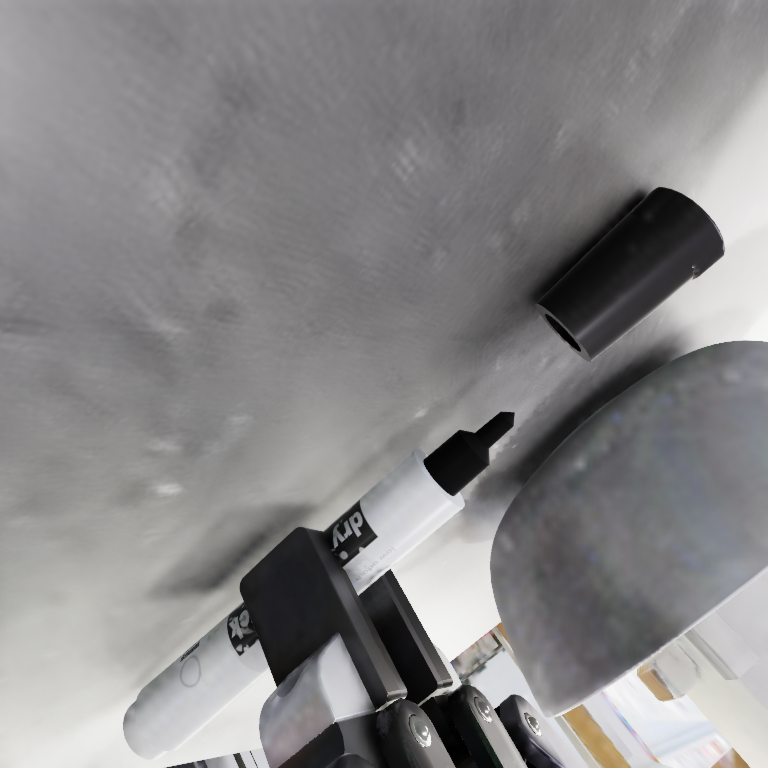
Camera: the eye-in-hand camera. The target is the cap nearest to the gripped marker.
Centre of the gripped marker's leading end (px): (514,412)
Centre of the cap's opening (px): (562,332)
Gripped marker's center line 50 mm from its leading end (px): (342,561)
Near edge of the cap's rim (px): (565,329)
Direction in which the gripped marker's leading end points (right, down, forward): [0.72, -0.67, -0.19]
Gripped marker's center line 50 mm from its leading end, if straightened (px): (339,565)
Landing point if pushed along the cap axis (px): (582,353)
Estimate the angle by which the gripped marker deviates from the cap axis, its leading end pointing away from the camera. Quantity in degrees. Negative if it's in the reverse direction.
-3
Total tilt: 3°
